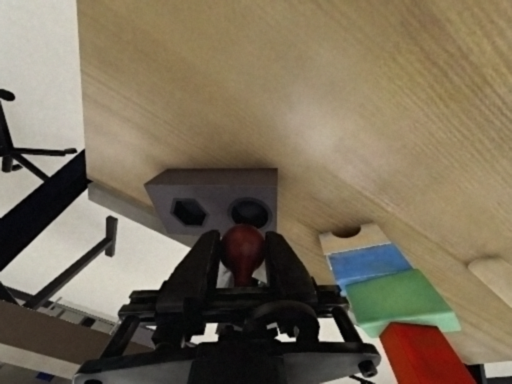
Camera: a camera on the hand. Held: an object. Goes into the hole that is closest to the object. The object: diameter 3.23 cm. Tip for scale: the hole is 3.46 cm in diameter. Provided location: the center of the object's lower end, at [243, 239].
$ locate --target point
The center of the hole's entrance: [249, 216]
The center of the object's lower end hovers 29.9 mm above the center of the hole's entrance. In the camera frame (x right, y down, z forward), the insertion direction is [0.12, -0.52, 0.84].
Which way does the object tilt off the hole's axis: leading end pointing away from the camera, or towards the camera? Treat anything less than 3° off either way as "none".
away

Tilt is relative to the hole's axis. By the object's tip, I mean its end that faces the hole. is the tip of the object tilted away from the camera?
yes

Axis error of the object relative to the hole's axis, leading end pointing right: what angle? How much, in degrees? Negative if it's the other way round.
-9

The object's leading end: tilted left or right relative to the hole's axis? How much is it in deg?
9° left

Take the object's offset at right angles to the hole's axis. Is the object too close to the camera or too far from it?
Too close

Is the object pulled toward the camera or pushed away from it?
pulled
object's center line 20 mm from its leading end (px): [242, 260]
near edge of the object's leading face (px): [246, 222]
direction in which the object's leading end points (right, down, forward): [-0.07, -0.38, 0.92]
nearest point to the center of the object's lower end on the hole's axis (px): [243, 242]
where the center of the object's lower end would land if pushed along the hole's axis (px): [249, 213]
